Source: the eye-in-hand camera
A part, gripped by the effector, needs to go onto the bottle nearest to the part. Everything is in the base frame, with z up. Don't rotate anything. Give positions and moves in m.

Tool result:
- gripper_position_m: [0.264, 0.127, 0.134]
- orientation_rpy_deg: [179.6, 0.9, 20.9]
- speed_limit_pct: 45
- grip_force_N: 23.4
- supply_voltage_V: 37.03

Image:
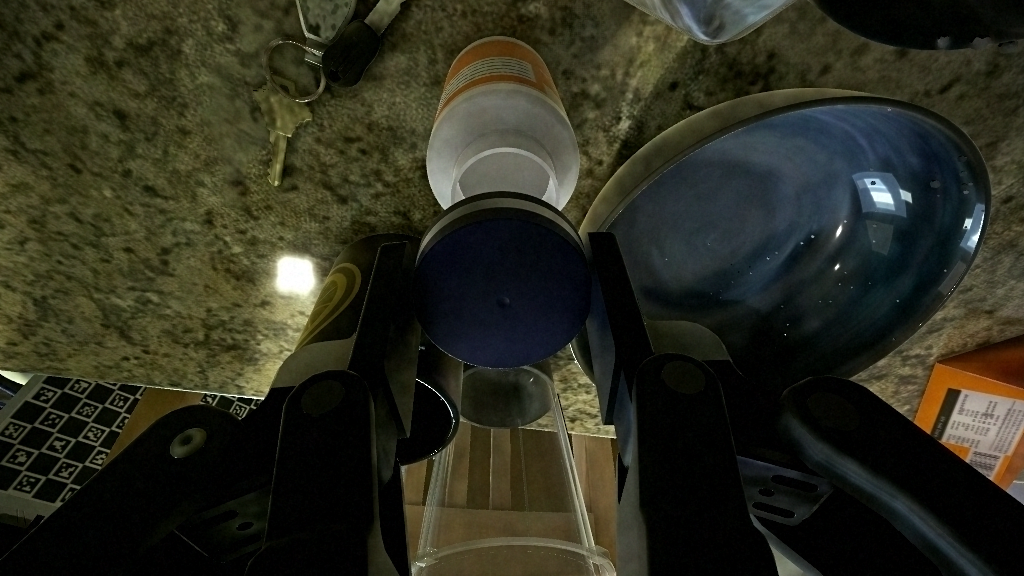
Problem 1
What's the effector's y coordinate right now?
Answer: 0.127 m
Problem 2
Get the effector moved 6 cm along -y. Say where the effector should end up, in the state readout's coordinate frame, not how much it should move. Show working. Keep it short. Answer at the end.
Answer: Now at [0.264, 0.127, 0.134]
Move by [0.000, -0.060, 0.000]
x: 0.264 + 0.000 = 0.264
y: 0.127 - 0.060 = 0.067
z: 0.134 + 0.000 = 0.134
=> [0.264, 0.067, 0.134]
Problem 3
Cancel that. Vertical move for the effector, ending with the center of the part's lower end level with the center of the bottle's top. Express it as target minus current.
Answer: [0.000, 0.000, -0.031]
